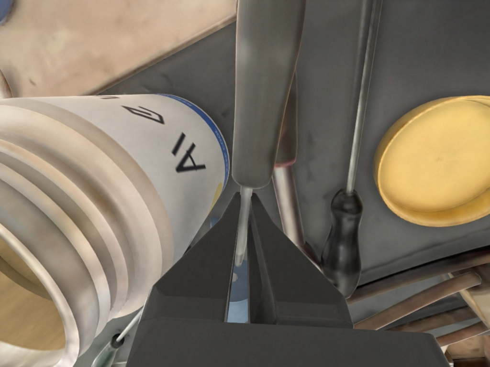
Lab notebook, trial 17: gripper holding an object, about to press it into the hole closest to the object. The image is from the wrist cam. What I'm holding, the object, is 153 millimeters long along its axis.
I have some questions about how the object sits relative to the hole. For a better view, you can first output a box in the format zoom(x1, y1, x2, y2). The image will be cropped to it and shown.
zoom(190, 210, 290, 310)
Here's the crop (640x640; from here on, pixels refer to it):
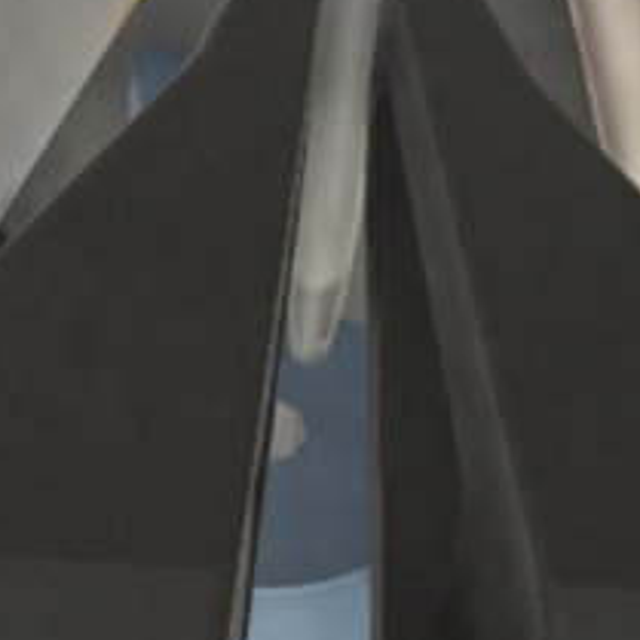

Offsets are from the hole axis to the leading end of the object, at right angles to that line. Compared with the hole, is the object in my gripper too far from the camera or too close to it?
It's too far from the camera.

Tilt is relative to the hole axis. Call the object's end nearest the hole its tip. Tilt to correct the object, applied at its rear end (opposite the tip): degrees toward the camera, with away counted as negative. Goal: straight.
-7°

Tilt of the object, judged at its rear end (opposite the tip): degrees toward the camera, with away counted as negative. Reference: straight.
7°

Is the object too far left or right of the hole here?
right

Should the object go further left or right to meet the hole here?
left

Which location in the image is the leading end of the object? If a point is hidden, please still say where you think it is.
[308, 353]

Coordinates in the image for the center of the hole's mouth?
[265, 428]

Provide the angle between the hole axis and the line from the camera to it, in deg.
44

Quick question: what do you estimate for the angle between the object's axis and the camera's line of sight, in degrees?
40

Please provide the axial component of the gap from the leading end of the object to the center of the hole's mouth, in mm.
9.1

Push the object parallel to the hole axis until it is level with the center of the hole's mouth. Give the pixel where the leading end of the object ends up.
[301, 419]

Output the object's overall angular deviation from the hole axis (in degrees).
7
